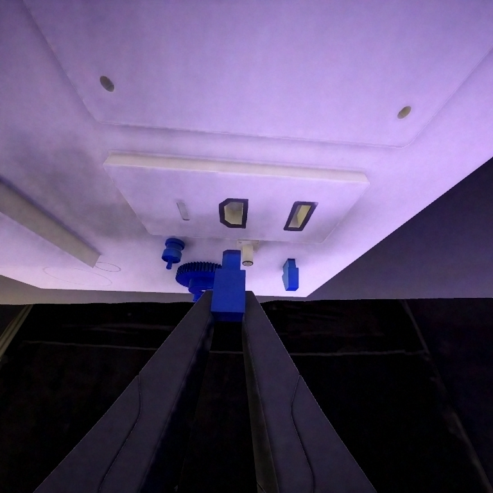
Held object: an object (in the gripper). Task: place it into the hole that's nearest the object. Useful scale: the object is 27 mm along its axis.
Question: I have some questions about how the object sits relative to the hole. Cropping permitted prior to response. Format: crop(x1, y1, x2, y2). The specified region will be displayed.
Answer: crop(140, 160, 330, 350)
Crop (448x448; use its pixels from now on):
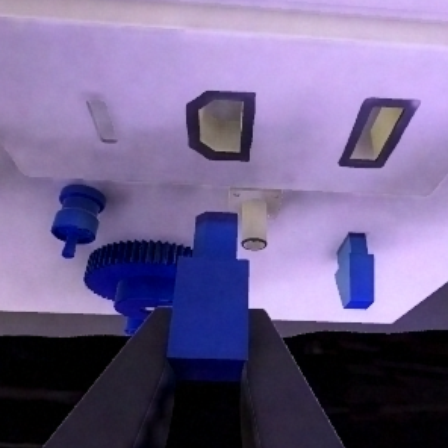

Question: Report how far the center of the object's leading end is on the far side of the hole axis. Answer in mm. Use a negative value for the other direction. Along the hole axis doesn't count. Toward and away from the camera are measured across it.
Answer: +2

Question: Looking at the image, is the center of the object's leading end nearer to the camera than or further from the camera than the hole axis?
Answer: Further

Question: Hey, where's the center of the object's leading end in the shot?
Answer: (216, 232)

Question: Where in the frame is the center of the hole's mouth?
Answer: (220, 129)

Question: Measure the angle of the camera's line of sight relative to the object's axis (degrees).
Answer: 62.0

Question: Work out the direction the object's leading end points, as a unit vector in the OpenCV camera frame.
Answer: [0.01, -0.85, 0.53]

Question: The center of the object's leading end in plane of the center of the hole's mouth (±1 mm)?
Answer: No

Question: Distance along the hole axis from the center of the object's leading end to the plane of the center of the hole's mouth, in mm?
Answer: 26 mm

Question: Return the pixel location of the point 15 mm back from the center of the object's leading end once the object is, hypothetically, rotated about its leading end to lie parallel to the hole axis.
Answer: (211, 304)
